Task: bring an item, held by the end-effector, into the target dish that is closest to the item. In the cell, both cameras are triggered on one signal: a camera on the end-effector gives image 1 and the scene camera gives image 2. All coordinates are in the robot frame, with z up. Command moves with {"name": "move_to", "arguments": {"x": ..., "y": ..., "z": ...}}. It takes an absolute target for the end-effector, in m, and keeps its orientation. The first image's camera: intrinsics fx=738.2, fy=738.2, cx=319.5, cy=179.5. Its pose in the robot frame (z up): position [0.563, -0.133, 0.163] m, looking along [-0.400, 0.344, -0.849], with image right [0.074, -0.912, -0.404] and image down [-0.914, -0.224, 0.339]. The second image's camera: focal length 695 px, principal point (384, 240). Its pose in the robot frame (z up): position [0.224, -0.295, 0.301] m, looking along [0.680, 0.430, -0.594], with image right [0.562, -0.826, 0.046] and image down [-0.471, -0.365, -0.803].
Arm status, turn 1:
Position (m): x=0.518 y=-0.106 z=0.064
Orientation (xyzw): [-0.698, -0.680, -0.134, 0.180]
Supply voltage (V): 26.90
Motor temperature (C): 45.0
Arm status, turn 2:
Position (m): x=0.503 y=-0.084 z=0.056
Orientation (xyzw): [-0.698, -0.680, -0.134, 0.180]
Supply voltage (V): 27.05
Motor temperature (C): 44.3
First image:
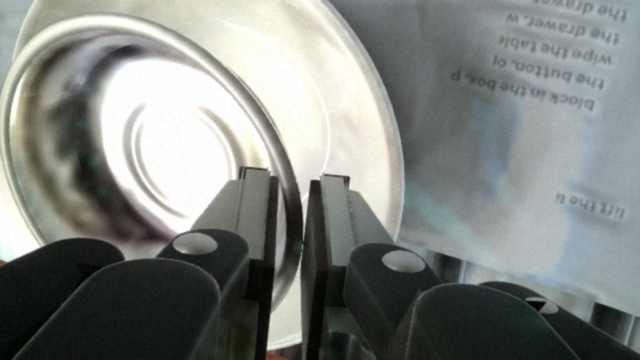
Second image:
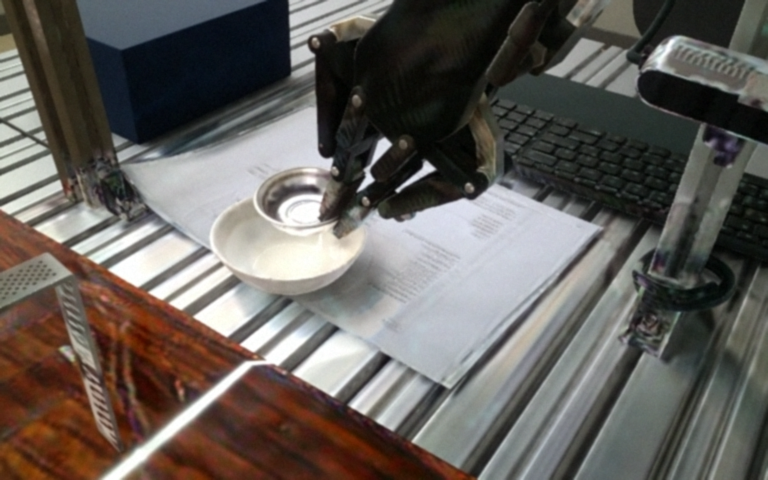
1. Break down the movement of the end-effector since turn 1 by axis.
x=-0.015 y=0.022 z=-0.008

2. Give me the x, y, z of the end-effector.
x=0.503 y=-0.084 z=0.056

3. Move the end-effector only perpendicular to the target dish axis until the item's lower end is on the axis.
{"name": "move_to", "arguments": {"x": 0.495, "y": -0.075, "z": 0.056}}
